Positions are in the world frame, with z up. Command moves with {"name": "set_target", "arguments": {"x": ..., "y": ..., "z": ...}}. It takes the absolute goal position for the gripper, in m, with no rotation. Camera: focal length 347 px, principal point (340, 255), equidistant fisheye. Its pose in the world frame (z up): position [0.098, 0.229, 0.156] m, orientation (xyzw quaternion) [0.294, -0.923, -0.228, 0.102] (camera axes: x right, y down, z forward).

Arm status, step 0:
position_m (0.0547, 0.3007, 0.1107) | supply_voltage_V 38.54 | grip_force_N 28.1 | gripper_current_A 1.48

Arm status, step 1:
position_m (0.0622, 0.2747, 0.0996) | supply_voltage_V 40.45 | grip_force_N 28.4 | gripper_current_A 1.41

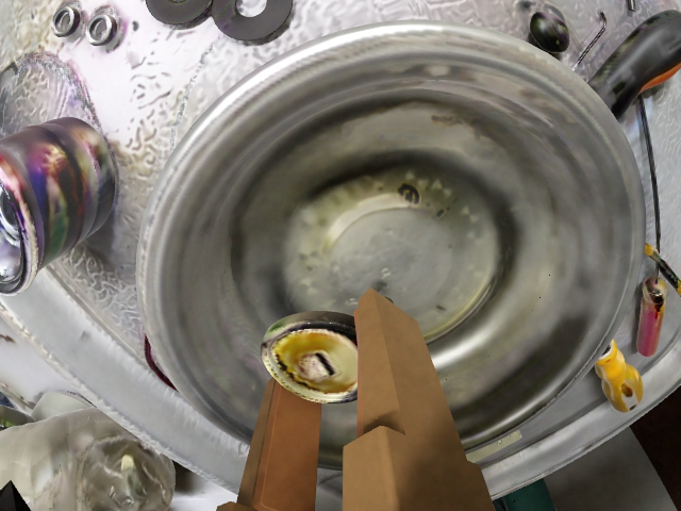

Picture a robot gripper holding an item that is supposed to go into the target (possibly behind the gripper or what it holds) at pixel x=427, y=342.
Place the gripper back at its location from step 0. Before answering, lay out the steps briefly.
Now at (0.0622, 0.2747, 0.0996)
Move by (-0.0075, 0.0260, 0.0111)
x: 0.0622 - 0.0075 = 0.0547
y: 0.2747 + 0.0260 = 0.3007
z: 0.0996 + 0.0111 = 0.1107
Final answer: {"name": "set_target", "arguments": {"x": 0.0547, "y": 0.3007, "z": 0.1107}}

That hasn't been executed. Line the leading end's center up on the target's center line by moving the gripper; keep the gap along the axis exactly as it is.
{"name": "set_target", "arguments": {"x": 0.0401, "y": 0.2611, "z": 0.0996}}
